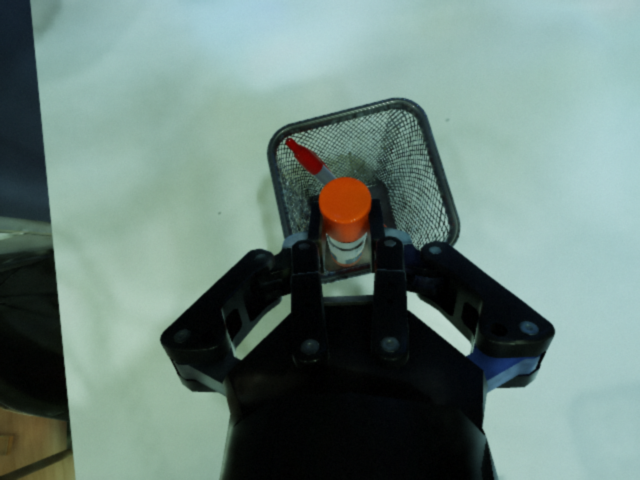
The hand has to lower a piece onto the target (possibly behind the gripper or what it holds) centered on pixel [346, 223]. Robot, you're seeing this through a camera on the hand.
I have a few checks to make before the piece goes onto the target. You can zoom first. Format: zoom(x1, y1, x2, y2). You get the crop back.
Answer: zoom(300, 180, 400, 280)
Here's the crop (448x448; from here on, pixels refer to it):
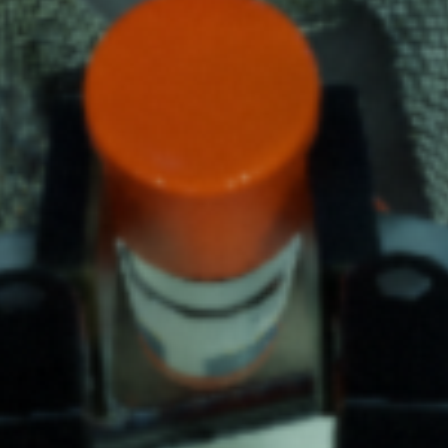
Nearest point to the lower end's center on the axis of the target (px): [208, 177]
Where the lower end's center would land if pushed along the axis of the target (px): [206, 199]

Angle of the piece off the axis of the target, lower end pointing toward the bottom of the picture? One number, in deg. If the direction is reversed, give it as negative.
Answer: 11

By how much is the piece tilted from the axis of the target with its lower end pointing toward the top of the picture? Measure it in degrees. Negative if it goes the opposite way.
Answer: -11
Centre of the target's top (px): [208, 195]
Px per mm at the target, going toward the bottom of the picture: 7.4
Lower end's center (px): [206, 180]
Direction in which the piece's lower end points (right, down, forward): [0.09, 0.38, 0.92]
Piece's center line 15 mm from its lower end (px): [203, 126]
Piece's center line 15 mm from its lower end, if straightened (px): [206, 149]
